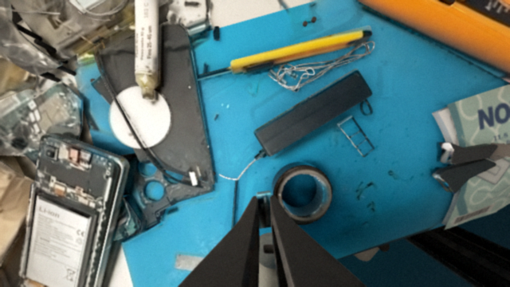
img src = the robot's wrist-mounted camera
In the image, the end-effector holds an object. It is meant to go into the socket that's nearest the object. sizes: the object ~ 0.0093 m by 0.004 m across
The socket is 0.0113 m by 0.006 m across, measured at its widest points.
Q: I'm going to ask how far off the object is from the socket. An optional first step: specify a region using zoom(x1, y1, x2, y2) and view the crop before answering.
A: zoom(200, 170, 300, 270)
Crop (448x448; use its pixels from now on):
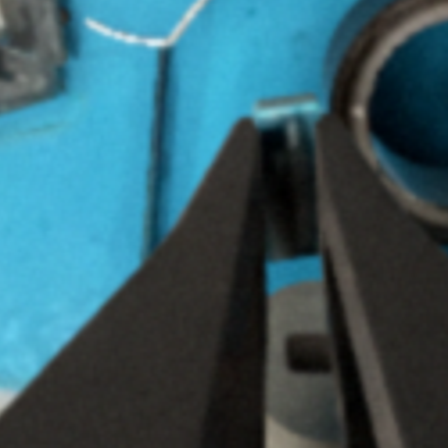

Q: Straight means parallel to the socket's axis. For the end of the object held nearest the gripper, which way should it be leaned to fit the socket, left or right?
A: right

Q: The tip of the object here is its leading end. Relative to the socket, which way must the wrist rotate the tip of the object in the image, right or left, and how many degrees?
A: Left, 4 degrees

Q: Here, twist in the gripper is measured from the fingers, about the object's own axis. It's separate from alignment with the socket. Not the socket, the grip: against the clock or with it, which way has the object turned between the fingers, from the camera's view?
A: against
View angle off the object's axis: 39 degrees
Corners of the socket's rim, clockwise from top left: [286, 334], [358, 334], [364, 372], [287, 372]
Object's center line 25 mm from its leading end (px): [287, 125]

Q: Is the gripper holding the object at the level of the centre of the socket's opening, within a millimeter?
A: No
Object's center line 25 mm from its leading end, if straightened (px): [298, 123]
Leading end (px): [294, 250]
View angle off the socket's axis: 35 degrees

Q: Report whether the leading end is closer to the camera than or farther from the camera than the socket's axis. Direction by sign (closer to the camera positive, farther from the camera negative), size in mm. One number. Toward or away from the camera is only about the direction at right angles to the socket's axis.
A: -6.5

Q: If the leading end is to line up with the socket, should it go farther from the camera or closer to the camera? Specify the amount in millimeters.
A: Closer, 6.5 mm
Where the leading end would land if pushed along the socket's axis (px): [291, 309]

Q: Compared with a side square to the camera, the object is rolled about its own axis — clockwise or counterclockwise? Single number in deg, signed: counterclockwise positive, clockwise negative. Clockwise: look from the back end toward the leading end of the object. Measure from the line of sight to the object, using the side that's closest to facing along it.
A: 7
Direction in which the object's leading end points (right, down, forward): [0.06, 0.91, 0.41]
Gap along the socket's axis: 13.3 mm
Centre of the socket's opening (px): [324, 352]

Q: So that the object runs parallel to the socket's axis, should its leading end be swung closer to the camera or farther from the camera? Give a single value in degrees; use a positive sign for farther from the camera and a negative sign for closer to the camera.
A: -1

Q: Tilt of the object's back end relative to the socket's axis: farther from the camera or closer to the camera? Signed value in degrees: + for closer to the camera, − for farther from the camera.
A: 1
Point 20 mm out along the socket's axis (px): [330, 259]
